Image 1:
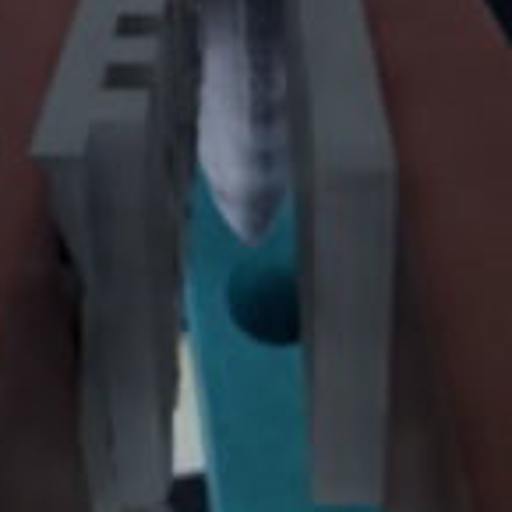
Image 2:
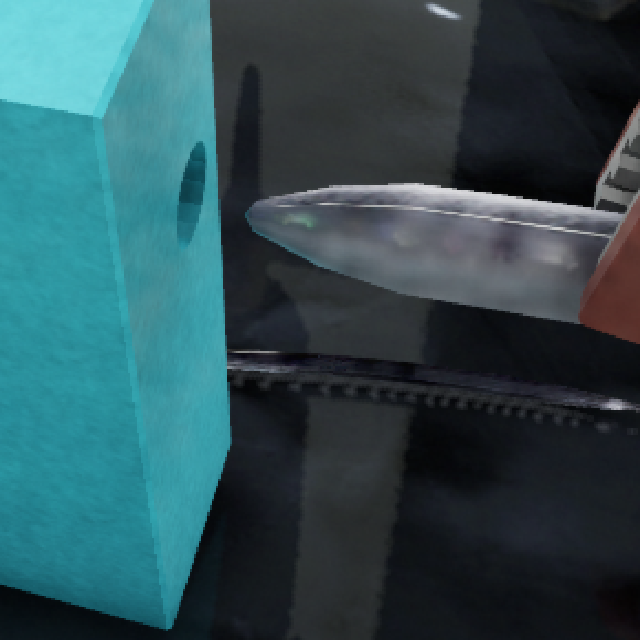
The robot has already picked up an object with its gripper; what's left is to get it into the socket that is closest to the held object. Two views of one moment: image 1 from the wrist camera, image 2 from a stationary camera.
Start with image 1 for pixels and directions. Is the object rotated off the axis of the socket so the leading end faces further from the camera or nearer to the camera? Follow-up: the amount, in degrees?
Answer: 1 degree further
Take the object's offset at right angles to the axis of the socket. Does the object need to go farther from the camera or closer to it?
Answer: Closer to the camera, by 3.0 mm.
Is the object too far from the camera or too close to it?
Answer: Too far from the camera, by 3.0 mm.
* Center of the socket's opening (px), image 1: (276, 294)
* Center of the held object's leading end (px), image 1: (254, 240)
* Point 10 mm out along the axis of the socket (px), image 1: (276, 233)
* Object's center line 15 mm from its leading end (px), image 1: (251, 143)
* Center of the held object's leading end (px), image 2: (245, 214)
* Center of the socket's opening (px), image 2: (191, 196)
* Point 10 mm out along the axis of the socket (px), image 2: (291, 215)
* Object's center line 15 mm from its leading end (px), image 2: (395, 239)
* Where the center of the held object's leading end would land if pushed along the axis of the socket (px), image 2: (197, 204)
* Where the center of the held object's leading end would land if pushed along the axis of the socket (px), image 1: (254, 268)
